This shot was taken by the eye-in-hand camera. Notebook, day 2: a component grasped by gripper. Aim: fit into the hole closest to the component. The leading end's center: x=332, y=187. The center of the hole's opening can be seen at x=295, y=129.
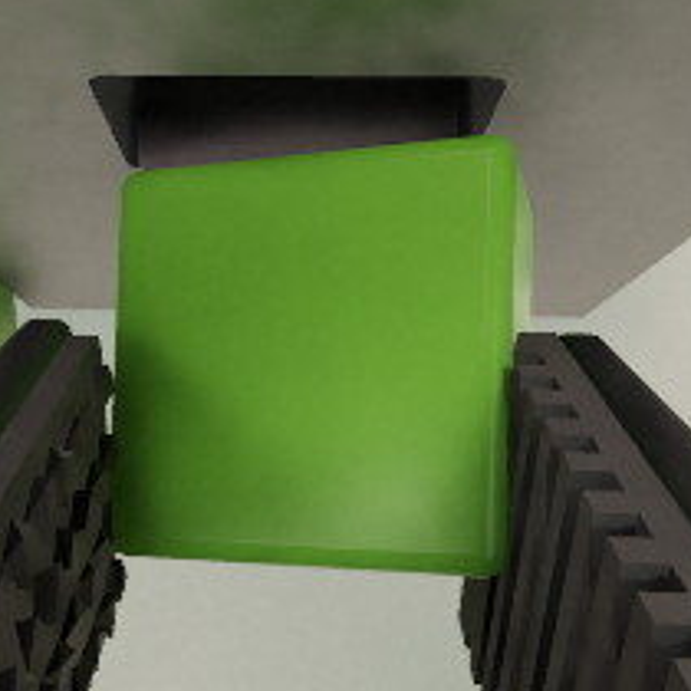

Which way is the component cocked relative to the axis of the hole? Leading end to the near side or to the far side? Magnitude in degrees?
1° to the near side
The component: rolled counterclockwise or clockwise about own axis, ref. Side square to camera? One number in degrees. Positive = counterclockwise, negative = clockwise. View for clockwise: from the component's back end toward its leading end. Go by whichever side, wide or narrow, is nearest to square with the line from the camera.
17
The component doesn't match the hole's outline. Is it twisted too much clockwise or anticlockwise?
anticlockwise
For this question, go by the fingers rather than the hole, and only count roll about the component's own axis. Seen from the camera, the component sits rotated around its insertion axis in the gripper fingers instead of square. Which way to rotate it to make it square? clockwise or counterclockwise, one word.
clockwise
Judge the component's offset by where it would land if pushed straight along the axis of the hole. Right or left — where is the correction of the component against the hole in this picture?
Left
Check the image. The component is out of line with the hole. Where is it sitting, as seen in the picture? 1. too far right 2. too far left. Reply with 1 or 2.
1
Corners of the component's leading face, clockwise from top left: x=115, y=167, x=515, y=124, x=534, y=205, x=205, y=231
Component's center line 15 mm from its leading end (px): x=326, y=379
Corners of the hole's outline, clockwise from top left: x=84, y=75, x=510, y=76, x=466, y=172, x=130, y=169
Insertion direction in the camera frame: [0.03, -1.00, 0.07]
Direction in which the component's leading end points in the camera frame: [0.03, -1.00, 0.05]
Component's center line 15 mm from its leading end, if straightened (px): x=328, y=379
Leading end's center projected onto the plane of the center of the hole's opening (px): x=334, y=126
